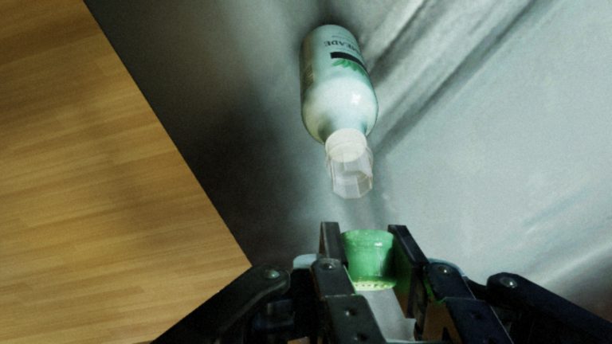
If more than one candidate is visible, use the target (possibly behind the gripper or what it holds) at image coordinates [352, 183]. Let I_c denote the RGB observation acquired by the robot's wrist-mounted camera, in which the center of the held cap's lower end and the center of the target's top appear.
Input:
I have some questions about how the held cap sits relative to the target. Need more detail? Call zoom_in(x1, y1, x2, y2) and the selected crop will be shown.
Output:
zoom_in(260, 130, 450, 320)
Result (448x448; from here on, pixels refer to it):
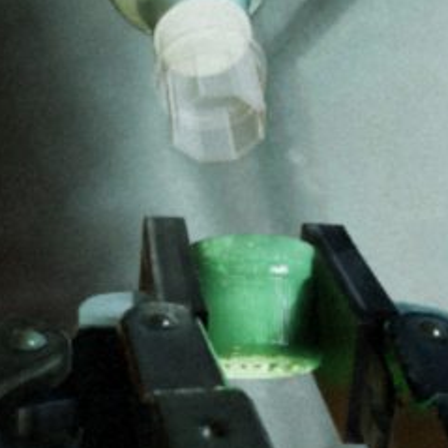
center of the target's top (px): x=218, y=127
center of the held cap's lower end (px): x=244, y=254
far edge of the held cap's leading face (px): x=251, y=273
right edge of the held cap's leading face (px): x=316, y=251
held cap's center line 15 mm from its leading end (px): x=249, y=339
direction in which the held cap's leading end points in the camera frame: [0.01, -0.90, 0.44]
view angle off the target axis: 42 degrees
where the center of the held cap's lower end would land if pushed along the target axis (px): x=221, y=127
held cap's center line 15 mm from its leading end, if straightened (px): x=257, y=324
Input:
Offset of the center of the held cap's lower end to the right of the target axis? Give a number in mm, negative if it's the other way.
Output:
0.5
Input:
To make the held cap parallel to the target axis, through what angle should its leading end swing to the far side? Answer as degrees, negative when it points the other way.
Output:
23
